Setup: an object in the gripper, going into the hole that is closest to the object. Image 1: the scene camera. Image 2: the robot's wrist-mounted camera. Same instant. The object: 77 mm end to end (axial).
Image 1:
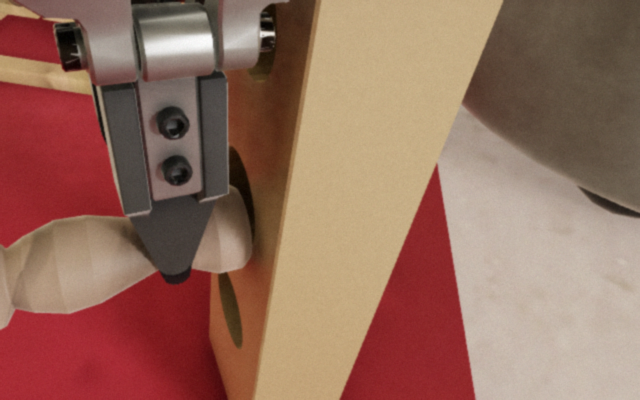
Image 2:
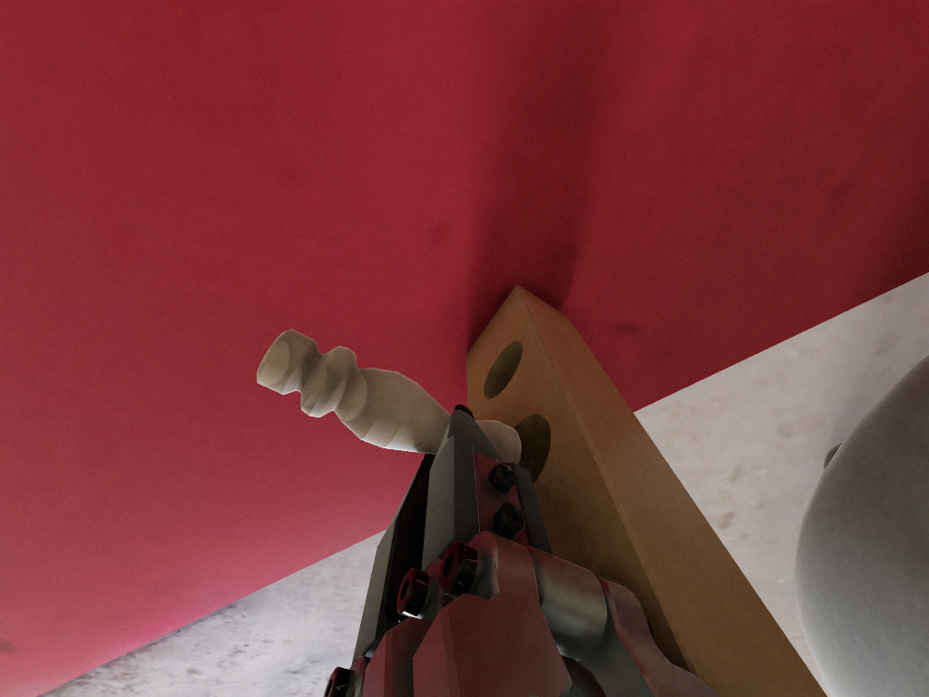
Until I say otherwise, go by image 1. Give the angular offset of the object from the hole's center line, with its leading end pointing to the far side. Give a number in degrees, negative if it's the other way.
-1
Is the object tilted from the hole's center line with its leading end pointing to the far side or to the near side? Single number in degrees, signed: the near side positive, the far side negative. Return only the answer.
1
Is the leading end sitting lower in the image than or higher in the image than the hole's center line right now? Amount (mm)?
Lower, 7.1 mm
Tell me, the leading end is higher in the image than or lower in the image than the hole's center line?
Lower
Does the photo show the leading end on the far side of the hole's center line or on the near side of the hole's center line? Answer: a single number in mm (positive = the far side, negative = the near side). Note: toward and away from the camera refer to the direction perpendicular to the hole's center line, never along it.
-3.0
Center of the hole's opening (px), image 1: [238, 196]
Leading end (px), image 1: [241, 223]
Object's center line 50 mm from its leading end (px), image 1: [31, 262]
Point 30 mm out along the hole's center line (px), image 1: [121, 216]
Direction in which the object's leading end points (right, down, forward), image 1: [0.92, -0.17, 0.36]
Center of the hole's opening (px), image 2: [519, 456]
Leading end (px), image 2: [502, 463]
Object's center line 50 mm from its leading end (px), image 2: [362, 392]
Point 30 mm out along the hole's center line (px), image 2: [436, 415]
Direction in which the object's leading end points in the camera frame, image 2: [0.84, 0.49, 0.25]
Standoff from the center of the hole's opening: 1.1 mm
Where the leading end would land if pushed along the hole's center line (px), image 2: [505, 464]
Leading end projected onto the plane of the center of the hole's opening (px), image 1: [245, 222]
